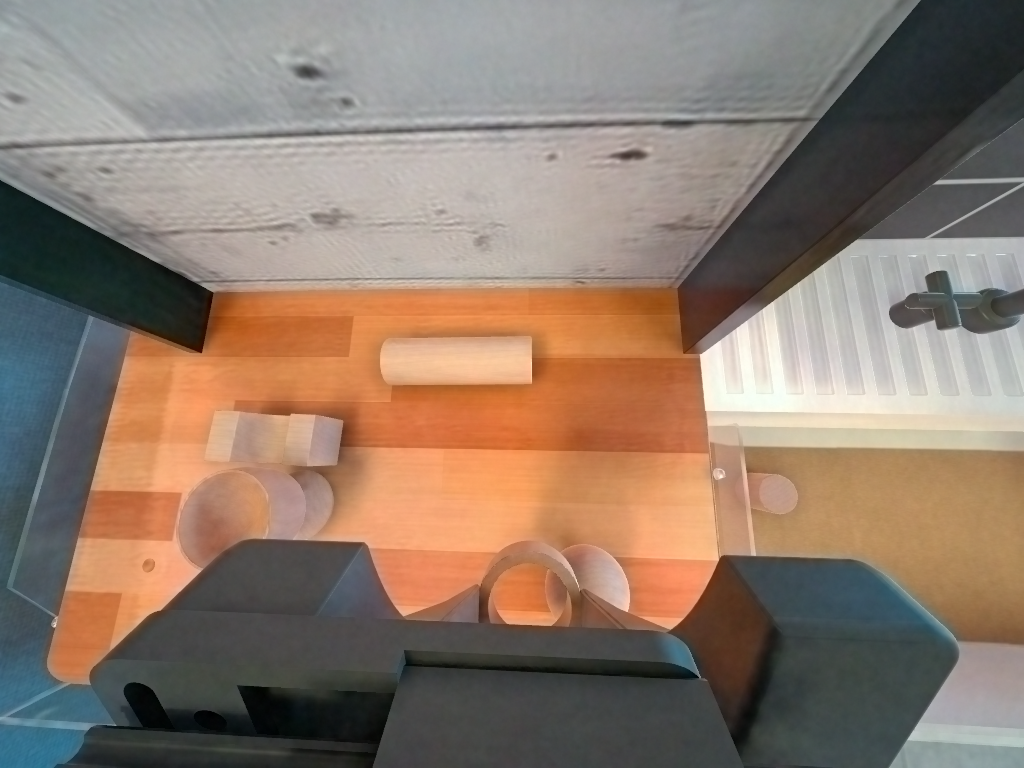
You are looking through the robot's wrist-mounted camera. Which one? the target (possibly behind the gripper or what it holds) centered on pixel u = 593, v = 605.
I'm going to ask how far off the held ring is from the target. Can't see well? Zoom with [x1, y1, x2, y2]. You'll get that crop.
[390, 450, 670, 730]
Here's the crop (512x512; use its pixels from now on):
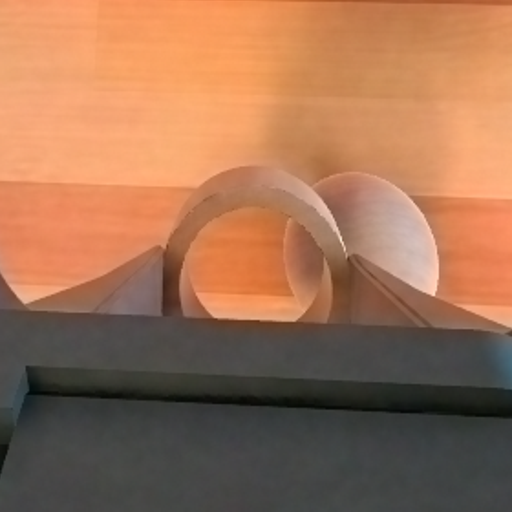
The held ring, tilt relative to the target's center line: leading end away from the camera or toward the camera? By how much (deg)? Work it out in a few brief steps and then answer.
Leading end at [255, 258]
10 mm back along its center line: [255, 277]
If it were straight, that would be at [254, 275]
The difference has a component of 2.2 px away from the camera
At about 5.07 px/mm, that's 2.2 / 5.07 = 0.4 mm
Its back end leans asin(0.4 / 10) = 2° that way, so its leading end points toward the camera
Answer: toward, 2°
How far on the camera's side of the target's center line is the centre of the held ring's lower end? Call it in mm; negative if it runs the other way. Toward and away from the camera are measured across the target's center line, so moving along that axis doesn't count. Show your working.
Leading end at [255, 258], target at [371, 284]
Gap along the axis ≈ 7.8 mm
Pushed straight on, it lands at [255, 246]
Its miss has a component of 61.2 px toward the camera
Scale that way ≈ 4.55 px/mm
Offset = 61.2 / 4.55 = 13.5 mm
Answer: 13.5
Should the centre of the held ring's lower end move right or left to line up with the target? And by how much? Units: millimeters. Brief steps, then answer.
Leading end at [255, 258], target at [371, 284]
Gap along the axis ≈ 7.8 mm
Pushed straight on, it lands at [255, 246]
Its miss has a component of 105.7 px left
Scale that way ≈ 4.11 px/mm
Offset = 105.7 / 4.11 = 25.7 mm
Answer: right, 25.7 mm
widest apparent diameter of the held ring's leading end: 191 px
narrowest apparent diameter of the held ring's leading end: 175 px
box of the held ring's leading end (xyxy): [168, 165, 343, 355]
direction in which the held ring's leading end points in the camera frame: [0.05, 0.17, 0.99]
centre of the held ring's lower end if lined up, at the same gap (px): [377, 298]
